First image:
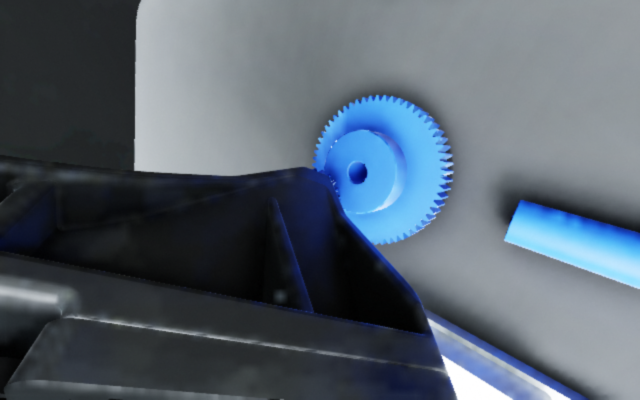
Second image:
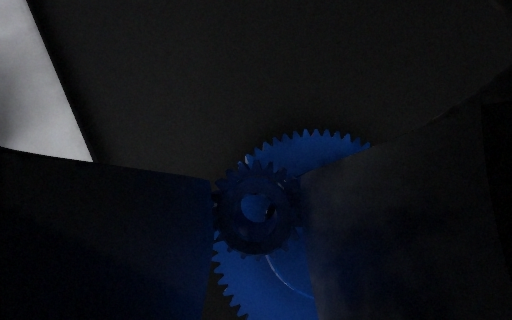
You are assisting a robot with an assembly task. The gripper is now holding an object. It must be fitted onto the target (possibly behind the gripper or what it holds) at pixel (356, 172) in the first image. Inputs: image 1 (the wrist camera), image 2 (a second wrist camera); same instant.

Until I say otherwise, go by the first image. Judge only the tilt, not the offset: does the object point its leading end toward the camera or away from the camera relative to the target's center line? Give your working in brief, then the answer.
Leading end at (316, 193)
10 mm back along its center line: (304, 201)
If it were straight, that would be at (301, 195)
The difference has a component of 2.2 px toward the camera
At about 1.89 px/mm, that's 2.2 / 1.89 = 1.2 mm
Its tail end leans asin(1.2 / 10) = 7° that way, so its leading end points away from the camera
Answer: Away

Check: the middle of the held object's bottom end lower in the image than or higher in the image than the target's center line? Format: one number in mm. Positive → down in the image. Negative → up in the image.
7.3

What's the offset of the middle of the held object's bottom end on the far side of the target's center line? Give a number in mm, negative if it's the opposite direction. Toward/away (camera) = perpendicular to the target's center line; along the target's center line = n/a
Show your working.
The first image: leading end at (316, 193), target at (356, 172)
The second image: leading end at (258, 204), target at (328, 232)
Let g be the gap along the axis, d the offset away from the first image's camera, and s the offset downward in the first image
s ≈ 7.3 mm
In the first image it looks 17.2 mm out along the axis: 0.51 g + 0.86 d - 0.05 s = 17.2
In the second image it looks -14.2 mm out along the axis: 0.22 g - 0.51 d - 0.83 s = -14.2
Solving: g = 4.4 mm, d = 17.8 mm
Answer: 17.8

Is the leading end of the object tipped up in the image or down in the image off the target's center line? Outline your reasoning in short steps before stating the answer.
Leading end at (316, 193)
10 mm back along its center line: (304, 201)
If it were straight, that would be at (301, 195)
The difference has a component of 5.8 px down in the image
At about 2.5 px/mm, that's 5.8 / 2.5 = 2.3 mm
Its tail end leans asin(2.3 / 10) = 13° that way, so its leading end points up in the image
Answer: Up
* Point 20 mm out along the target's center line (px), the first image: (327, 173)
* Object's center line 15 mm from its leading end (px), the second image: (256, 213)
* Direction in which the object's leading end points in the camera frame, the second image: [0.04, 0.00, 1.00]
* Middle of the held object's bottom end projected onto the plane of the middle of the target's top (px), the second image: (257, 207)
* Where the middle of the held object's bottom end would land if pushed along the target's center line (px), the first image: (323, 193)

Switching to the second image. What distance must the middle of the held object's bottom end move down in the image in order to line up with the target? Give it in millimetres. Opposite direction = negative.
6.4
